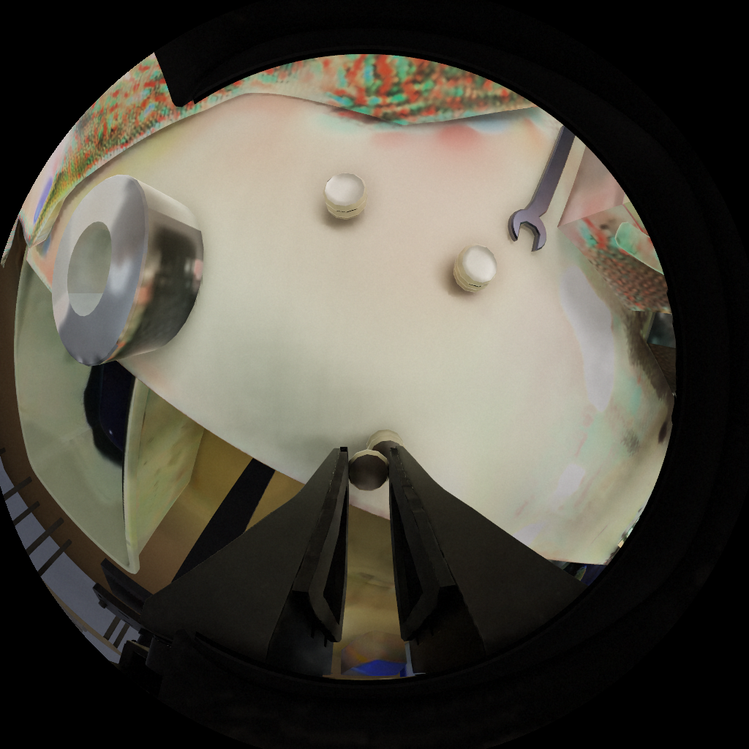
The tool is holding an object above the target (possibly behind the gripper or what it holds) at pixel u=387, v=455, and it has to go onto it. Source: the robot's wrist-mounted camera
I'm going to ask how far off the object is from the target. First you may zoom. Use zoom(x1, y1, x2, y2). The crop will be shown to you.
zoom(300, 400, 420, 520)
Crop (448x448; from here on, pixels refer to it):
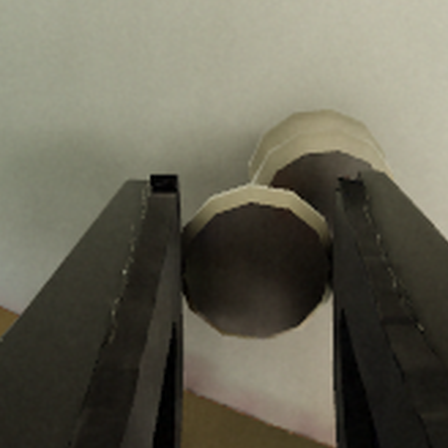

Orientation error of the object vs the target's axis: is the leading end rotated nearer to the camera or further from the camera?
Further

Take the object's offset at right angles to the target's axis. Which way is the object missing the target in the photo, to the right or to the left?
It's missing it to the left.

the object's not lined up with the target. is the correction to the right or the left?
to the right

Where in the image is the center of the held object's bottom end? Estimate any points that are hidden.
(256, 258)

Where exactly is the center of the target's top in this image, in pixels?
(325, 207)

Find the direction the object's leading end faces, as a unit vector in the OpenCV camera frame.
[-0.04, 0.05, 1.00]

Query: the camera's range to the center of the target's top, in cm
11.3 cm

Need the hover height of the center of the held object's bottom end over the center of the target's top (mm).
9.3 mm

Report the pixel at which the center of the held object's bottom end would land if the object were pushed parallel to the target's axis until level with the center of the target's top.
(254, 213)

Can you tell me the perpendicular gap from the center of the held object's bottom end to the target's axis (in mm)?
7.9 mm
